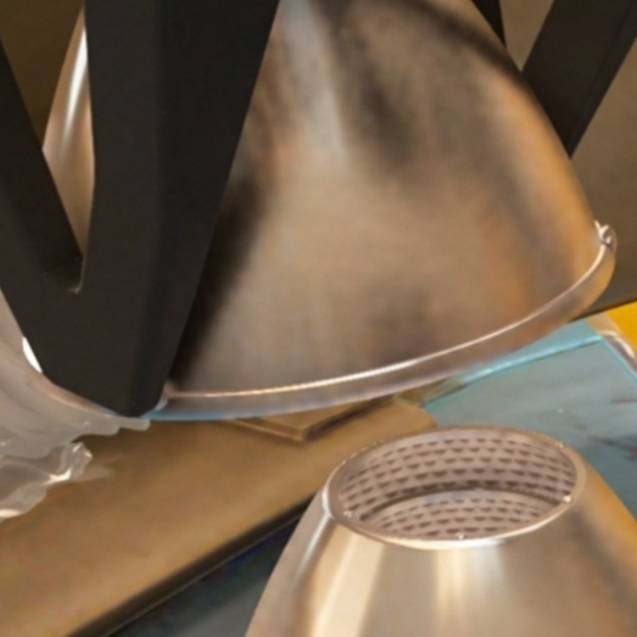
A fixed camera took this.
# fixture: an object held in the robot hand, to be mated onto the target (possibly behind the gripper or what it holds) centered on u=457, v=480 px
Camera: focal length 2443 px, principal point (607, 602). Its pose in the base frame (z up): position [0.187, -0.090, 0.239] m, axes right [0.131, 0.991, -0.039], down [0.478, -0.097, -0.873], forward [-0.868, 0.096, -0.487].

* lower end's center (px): (321, 304)
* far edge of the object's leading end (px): (321, 219)
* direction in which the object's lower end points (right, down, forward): [0.14, 0.89, 0.44]
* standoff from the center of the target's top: 18.2 mm
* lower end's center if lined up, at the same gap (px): (446, 339)
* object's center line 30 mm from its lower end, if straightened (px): (295, 58)
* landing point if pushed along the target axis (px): (335, 441)
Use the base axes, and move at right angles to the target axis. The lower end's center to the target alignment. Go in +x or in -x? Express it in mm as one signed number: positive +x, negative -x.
14.3
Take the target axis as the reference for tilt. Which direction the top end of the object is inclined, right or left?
It is inclined to the left.
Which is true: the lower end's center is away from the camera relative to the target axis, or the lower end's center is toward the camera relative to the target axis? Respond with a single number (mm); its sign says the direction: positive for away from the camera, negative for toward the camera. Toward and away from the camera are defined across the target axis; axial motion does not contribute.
14.0
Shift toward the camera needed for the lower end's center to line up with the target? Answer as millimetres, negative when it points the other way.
14.0
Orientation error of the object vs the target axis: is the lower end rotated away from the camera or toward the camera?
toward
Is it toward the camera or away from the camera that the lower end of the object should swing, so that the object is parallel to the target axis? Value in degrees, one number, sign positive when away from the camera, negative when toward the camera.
3.7
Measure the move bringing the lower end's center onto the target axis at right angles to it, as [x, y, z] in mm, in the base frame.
[14.3, 14.1, 0.0]
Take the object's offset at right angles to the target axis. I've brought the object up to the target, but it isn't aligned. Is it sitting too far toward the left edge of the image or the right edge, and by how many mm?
The left edge, 14.3 mm
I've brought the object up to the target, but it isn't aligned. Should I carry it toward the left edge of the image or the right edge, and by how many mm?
The right edge, 14.3 mm
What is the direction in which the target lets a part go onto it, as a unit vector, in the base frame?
[0.00, 0.00, -1.00]
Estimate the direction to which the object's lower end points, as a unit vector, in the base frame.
[0.07, 0.09, -0.99]
